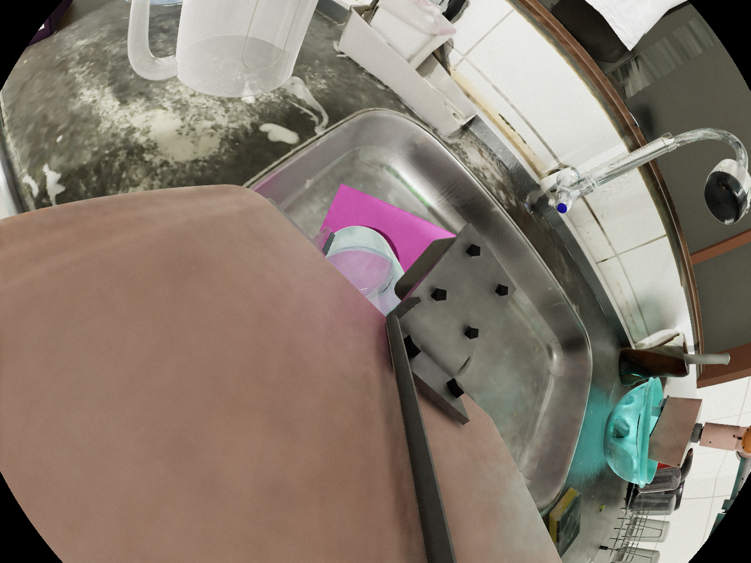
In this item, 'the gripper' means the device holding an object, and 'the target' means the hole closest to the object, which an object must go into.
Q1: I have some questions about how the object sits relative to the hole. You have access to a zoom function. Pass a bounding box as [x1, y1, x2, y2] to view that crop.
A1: [280, 170, 460, 350]
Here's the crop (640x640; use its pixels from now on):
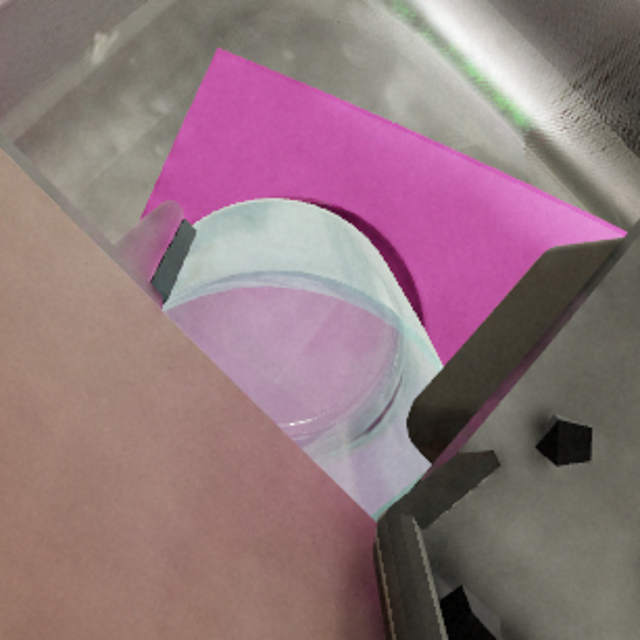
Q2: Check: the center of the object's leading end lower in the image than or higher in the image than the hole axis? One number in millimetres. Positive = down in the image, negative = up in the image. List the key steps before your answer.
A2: Leading end at [272, 320], hole at [285, 334]
Gap along the axis ≈ 9.2 mm
Pushed straight in, it lands at [281, 319]
Its miss has a component of 15.2 px up in the image
Scale that way ≈ 4.78 px/mm
Offset = 15.2 / 4.78 = 3.2 mm
Answer: -3.2
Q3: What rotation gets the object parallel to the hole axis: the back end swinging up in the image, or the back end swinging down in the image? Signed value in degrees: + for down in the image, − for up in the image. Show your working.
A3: Leading end at [272, 320]
30 mm back along its center line: [270, 374]
If it were straight, that would be at [236, 326]
The difference has a component of 48.1 px down in the image
At about 5.79 px/mm, that's 48.1 / 5.79 = 8.3 mm
Its back end leans asin(8.3 / 30) = 16° that way, so its leading end points up in the image
Answer: -16
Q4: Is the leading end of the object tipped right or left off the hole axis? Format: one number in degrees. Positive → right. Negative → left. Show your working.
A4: Leading end at [272, 320]
30 mm back along its center line: [270, 374]
If it were straight, that would be at [236, 326]
The difference has a component of 31.8 px right
At about 5.64 px/mm, that's 31.8 / 5.64 = 5.6 mm
Its back end leans asin(5.6 / 30) = 11° that way, so its leading end points left
Answer: -11
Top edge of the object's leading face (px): [272, 198]
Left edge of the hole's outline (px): [153, 334]
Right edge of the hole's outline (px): [425, 335]
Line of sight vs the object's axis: 18 degrees
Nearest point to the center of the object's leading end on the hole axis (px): [276, 336]
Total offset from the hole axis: 3.3 mm
